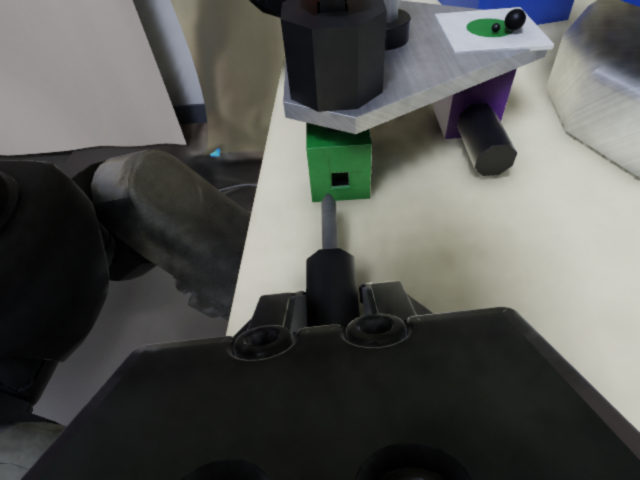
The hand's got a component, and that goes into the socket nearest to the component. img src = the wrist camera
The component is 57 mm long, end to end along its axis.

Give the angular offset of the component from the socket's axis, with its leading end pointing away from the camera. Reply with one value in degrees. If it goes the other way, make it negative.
-1
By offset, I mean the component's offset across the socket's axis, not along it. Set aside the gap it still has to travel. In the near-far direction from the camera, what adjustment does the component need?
Move it farther from the camera.
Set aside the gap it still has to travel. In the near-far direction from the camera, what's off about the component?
It's too near the camera.
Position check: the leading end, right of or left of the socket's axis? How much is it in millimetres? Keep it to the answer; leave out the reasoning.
left, 4.5 mm
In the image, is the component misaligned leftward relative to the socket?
Yes
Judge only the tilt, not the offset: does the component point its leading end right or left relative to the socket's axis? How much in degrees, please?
0 degrees
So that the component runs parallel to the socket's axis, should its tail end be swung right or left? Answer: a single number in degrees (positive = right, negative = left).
0
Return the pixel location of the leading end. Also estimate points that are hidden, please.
(328, 195)
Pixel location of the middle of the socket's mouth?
(340, 180)
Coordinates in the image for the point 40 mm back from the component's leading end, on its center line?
(332, 293)
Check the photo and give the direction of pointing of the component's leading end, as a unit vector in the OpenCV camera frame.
[-0.01, -0.76, 0.65]
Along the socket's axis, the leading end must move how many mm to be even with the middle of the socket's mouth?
9.4 mm
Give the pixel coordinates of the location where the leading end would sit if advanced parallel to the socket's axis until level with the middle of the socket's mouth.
(327, 177)
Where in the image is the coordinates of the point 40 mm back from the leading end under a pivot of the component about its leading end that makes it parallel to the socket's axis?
(331, 292)
